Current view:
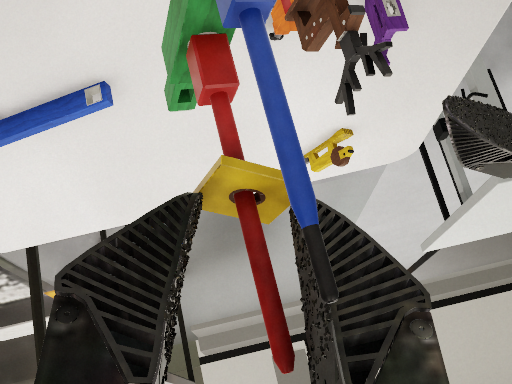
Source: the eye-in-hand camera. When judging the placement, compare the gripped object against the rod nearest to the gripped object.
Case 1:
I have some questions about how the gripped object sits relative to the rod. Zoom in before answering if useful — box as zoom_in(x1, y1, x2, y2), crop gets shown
zoom_in(130, 70, 320, 260)
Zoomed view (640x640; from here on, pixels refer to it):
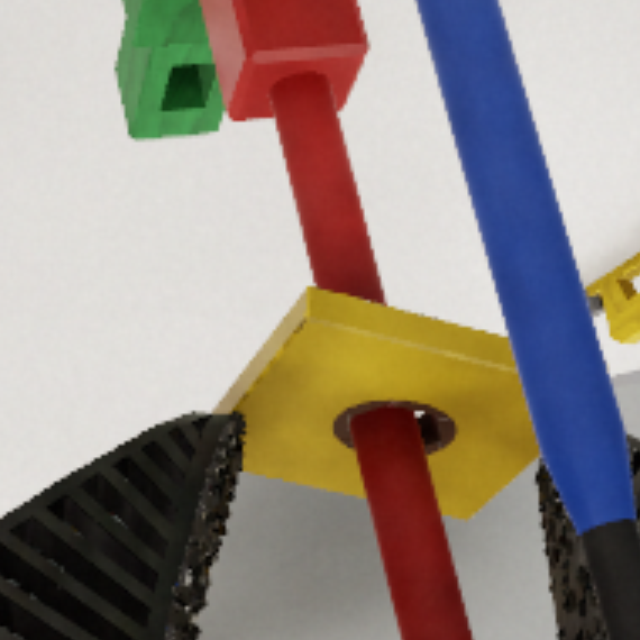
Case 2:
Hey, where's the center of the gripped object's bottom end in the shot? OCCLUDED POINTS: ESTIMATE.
[395, 396]
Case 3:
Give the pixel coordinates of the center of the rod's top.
[299, 88]
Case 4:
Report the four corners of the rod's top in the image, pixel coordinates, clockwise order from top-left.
[247, 58], [375, 48], [347, 116], [226, 127]
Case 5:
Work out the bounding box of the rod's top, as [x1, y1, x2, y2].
[226, 48, 375, 127]
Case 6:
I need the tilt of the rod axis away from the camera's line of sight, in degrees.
61
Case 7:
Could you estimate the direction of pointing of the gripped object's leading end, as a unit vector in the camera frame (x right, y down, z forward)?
[0.02, -0.88, 0.48]
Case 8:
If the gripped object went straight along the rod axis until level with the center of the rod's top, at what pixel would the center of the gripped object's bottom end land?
[316, 87]
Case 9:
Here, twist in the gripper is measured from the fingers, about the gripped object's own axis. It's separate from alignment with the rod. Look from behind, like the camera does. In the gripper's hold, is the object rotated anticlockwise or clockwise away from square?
It's rotated clockwise by 19 degrees.
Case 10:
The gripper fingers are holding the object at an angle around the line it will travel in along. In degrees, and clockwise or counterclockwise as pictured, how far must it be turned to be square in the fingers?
19 degrees, counterclockwise
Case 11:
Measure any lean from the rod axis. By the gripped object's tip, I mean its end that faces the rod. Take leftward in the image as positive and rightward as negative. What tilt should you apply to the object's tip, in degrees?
14°
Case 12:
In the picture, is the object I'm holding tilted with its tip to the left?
No
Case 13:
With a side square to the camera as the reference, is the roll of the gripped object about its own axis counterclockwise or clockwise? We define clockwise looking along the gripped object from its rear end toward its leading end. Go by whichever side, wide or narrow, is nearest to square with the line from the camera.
clockwise
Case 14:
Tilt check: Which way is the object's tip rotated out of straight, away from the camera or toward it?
The tip is rotated 11° away from the camera.
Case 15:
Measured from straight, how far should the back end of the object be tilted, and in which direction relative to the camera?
11°, away from the camera
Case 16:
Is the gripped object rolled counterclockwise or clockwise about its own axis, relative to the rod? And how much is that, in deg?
11° clockwise
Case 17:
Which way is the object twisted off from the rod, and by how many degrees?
Clockwise, 11°
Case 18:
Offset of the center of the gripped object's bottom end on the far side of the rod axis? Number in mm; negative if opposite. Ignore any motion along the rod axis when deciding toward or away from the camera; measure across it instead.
1
